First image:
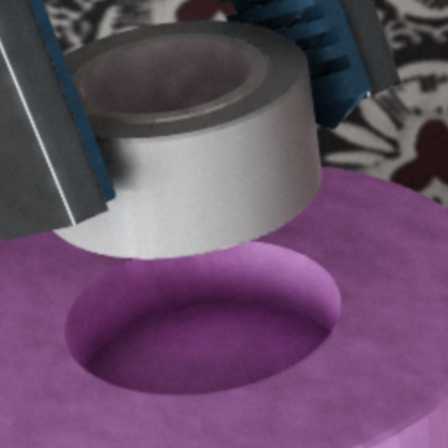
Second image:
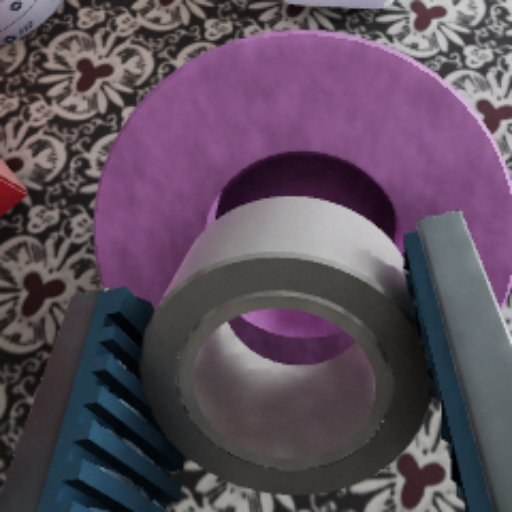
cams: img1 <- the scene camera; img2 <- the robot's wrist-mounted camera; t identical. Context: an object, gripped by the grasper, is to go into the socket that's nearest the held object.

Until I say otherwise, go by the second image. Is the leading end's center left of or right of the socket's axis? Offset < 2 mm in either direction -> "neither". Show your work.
Leading end at [295, 304], socket at [302, 248]
Gap along the axis ≈ 19.4 mm
Pushed straight in, it lands at [300, 256]
Its miss has a component of 1.0 px left
Scale that way ≈ 4.95 px/mm
Offset = 1.0 / 4.95 = 0.2 mm
Final answer: neither

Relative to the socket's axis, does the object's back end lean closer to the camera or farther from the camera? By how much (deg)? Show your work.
If it were straight, the object would be seen about 29° from end-on
It's seen about 34° from end-on
Its back end leans 34 - 29 = 5° farther from the camera, so its leading end points closer to the camera
Final answer: Farther, 5 deg

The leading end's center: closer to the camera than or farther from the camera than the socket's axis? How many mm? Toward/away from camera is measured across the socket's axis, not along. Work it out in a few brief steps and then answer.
The second image: leading end at [295, 304], socket at [302, 248]
The first image: leading end at [183, 195], socket at [201, 315]
Let g be the gap along the axis, d the offset away from the second image's camera, and s the offset to the right in the second image
s ≈ -0.2 mm
In the second image it looks 9.4 mm out along the axis: 0.39 g + 0.92 d = 9.4
In the first image it looks 17.3 mm out along the axis: 0.84 g + 0.54 d - 0.1 s = 17.3
Solving: g = 19.2 mm, d = 2.1 mm
Final answer: Farther, 2.1 mm
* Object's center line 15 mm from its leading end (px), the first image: [169, 100]
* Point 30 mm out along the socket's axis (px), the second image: [293, 329]
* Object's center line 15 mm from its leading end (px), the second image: [286, 367]
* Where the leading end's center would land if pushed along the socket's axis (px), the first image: [199, 308]
